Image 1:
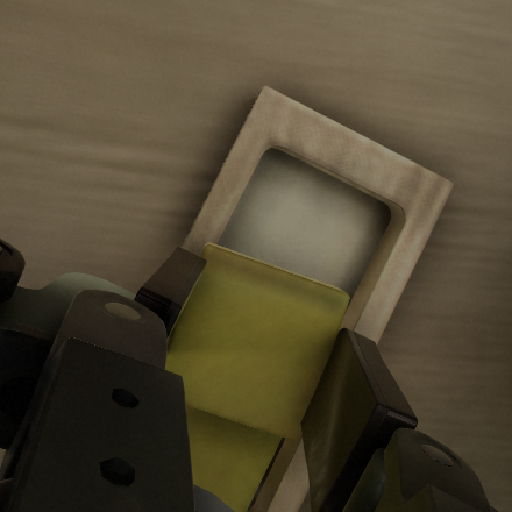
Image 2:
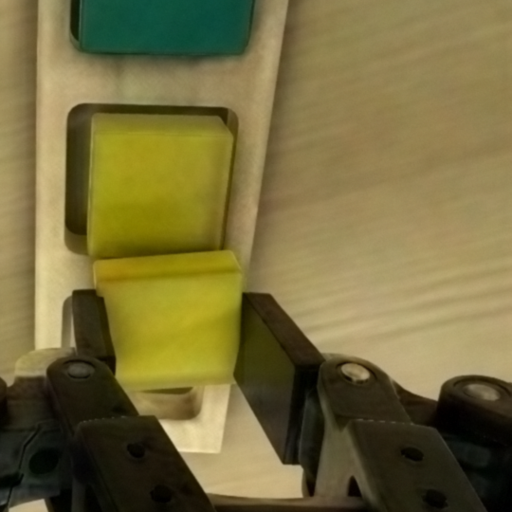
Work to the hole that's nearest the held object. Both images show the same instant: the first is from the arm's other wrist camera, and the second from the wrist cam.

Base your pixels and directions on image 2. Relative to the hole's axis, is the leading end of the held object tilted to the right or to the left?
Left
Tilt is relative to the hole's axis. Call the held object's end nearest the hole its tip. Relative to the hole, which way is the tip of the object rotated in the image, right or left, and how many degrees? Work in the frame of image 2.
Left, 2 degrees
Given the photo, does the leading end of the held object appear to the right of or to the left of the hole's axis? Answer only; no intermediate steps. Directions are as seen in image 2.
Right
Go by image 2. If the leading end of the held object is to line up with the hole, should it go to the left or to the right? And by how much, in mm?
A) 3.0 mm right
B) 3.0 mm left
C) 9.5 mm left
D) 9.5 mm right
C
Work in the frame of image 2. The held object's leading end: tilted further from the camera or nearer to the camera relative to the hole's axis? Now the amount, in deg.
4 degrees nearer
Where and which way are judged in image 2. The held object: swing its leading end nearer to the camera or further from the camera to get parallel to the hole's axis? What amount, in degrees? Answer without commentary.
4 degrees further
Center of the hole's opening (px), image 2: [133, 359]
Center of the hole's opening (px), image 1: [305, 248]
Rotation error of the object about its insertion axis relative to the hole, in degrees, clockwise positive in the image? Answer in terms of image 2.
-6
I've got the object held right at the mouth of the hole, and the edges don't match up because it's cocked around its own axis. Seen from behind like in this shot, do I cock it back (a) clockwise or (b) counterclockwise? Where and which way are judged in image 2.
a
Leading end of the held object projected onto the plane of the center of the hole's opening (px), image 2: [158, 289]
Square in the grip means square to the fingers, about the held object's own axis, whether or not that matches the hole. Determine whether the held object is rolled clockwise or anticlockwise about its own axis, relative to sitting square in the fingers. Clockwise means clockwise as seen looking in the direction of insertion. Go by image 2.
Anticlockwise
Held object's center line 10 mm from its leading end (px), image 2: [169, 334]
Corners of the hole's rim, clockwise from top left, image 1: [269, 139], [411, 211], [341, 355], [195, 287]
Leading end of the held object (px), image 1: [250, 332]
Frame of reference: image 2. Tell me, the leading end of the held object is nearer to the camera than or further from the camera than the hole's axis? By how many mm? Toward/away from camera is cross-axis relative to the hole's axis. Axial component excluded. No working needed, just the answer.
20.3 mm nearer
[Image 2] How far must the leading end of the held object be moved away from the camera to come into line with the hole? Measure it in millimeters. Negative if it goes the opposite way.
20.3
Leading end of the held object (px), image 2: [163, 309]
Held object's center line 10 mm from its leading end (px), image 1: [253, 342]
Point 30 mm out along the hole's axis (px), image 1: [331, 270]
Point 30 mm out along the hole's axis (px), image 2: [143, 434]
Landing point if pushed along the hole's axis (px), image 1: [247, 321]
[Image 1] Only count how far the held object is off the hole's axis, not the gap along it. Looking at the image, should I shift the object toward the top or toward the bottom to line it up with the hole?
Shift it toward the top of the image.
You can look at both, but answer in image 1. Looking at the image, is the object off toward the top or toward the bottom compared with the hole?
It's off toward the bottom of the image.
